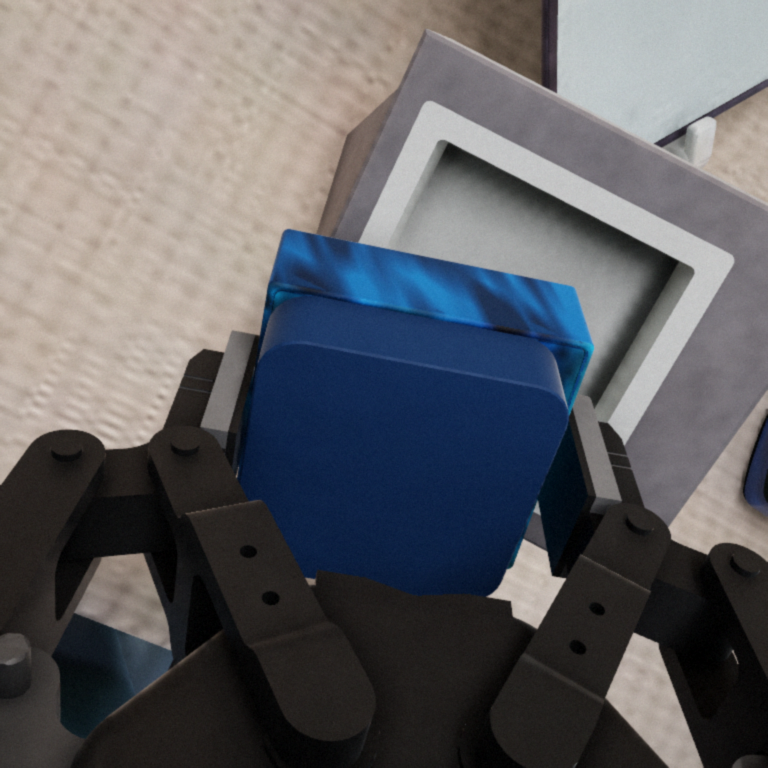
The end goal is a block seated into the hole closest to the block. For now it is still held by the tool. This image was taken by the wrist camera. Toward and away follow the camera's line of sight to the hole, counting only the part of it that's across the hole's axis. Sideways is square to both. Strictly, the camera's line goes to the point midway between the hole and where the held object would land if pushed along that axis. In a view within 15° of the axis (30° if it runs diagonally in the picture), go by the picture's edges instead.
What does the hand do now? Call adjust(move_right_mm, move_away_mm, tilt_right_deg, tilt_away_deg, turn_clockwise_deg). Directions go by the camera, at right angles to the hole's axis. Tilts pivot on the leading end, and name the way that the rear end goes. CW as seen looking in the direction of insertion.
adjust(16.7, -16.1, -15, -12, 12)

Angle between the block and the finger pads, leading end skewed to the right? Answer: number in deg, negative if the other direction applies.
0

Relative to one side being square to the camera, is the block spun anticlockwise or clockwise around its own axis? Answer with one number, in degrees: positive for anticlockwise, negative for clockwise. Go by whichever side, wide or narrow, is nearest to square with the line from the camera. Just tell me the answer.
-13
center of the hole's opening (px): [504, 328]
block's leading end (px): [404, 378]
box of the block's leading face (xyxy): [245, 224, 589, 501]
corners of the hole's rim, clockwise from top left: [440, 135], [706, 275], [560, 499], [324, 373]
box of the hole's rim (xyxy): [324, 135, 706, 499]
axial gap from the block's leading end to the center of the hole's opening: 17.6 mm
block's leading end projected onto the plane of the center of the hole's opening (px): [417, 357]
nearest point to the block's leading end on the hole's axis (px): [498, 347]
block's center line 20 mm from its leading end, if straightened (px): [387, 407]
